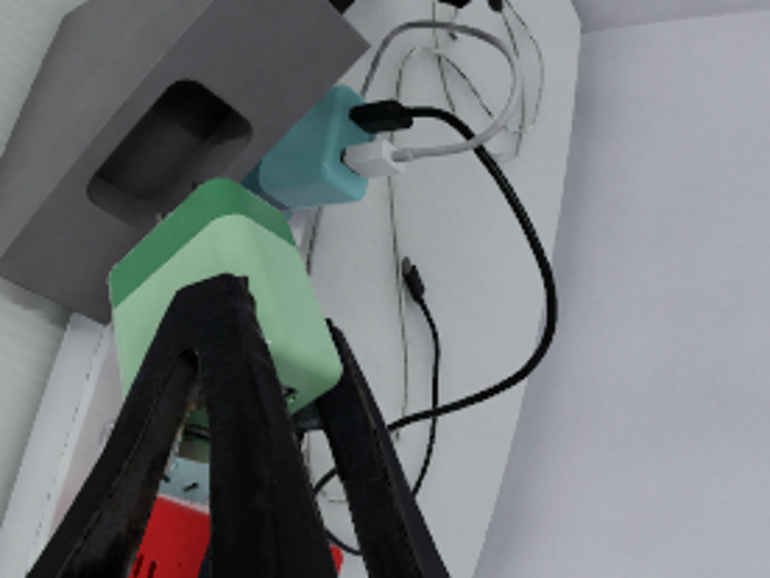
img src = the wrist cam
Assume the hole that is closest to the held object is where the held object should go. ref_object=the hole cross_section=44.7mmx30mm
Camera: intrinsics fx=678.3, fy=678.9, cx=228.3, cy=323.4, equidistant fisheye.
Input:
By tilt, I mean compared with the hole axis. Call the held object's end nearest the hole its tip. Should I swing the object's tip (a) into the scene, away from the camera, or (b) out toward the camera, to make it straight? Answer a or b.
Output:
a

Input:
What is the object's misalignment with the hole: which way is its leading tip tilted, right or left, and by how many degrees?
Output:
Right, 6 degrees

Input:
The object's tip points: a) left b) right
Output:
b
